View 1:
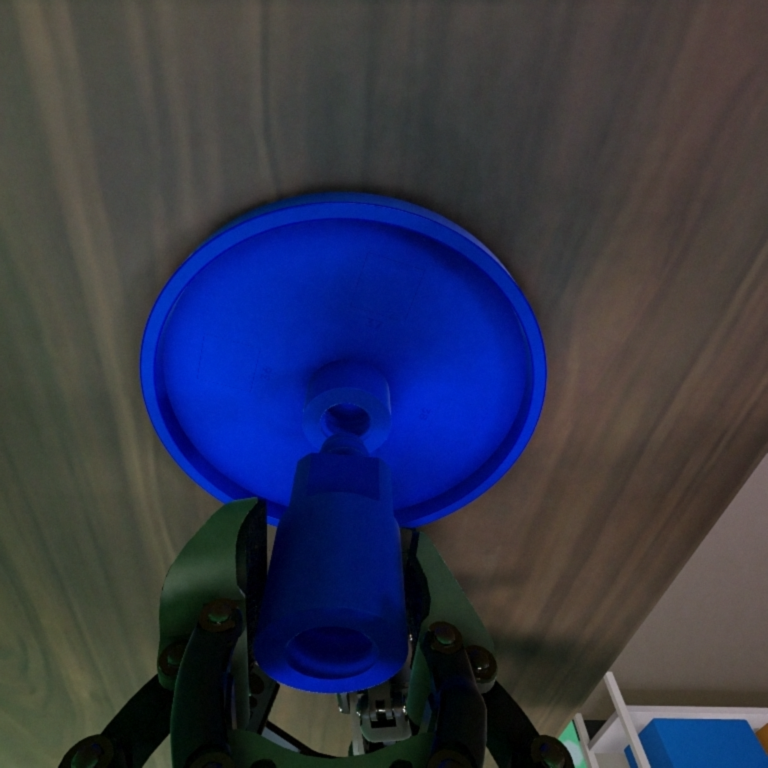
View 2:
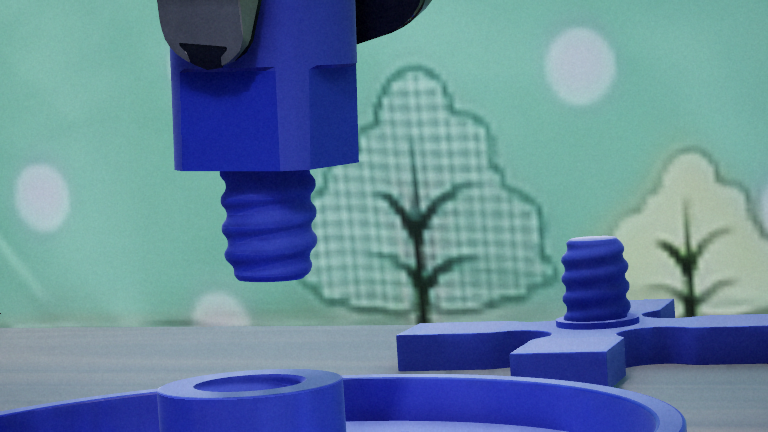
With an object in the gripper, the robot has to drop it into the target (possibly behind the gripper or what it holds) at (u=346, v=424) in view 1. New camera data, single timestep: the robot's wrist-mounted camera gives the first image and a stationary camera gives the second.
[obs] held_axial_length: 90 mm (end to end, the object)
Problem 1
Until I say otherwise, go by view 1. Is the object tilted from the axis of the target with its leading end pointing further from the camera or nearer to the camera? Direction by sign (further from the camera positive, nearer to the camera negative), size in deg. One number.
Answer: 2
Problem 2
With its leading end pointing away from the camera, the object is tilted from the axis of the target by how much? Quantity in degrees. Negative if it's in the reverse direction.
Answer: 2
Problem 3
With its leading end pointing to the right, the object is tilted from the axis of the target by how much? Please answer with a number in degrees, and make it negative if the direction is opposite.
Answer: 0
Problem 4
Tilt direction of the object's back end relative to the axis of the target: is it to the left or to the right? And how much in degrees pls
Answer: 0 deg
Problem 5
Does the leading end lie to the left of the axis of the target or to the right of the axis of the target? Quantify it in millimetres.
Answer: left, 0.5 mm
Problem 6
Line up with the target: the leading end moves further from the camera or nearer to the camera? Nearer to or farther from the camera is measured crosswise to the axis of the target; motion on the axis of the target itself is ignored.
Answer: further
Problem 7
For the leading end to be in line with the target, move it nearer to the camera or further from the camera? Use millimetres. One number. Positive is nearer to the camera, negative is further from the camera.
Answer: -7.6
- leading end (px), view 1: [344, 446]
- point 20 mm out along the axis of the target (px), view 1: [345, 452]
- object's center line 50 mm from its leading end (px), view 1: [338, 537]
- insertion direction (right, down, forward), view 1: [-0.04, -0.56, 0.83]
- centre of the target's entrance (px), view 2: [248, 382]
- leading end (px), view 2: [272, 278]
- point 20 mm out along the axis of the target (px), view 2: [243, 297]
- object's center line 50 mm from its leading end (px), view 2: [265, 62]
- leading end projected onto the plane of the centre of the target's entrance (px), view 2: [279, 382]
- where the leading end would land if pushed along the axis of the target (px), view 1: [346, 412]
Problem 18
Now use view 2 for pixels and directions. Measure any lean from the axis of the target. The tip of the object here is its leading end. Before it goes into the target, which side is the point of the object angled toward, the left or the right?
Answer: It's angled toward the left.
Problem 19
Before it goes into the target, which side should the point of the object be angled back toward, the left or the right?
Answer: It should be angled back toward the right.
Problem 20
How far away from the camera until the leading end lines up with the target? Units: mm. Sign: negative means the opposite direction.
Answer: 2.8
